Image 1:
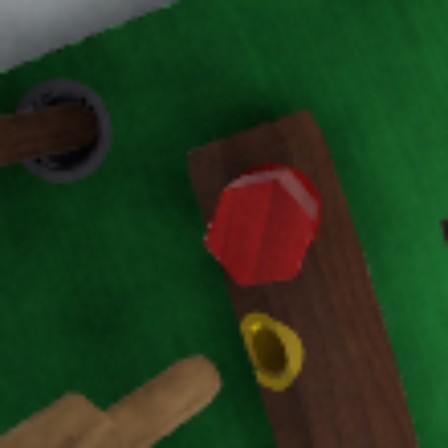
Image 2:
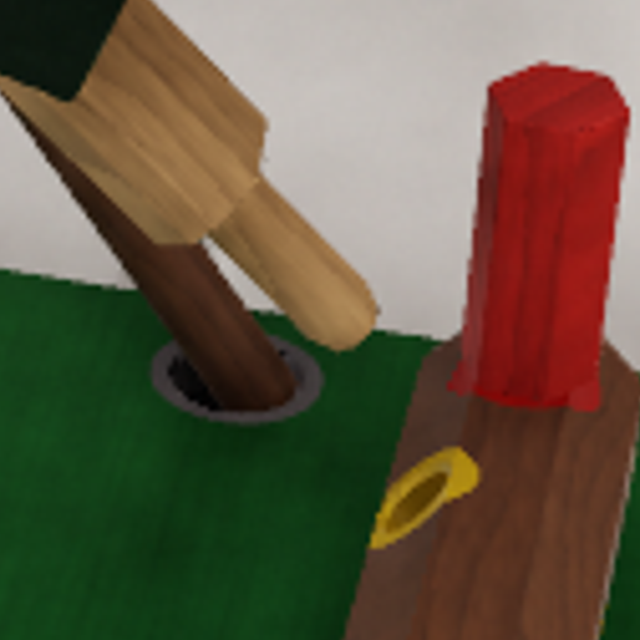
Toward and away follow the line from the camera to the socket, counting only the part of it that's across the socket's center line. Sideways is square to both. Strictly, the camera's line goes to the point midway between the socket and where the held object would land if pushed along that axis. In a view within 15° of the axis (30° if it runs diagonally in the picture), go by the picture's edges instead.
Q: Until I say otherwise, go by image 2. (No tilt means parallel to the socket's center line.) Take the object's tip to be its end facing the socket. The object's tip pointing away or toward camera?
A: away

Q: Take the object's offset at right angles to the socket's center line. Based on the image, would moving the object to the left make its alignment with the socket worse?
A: No
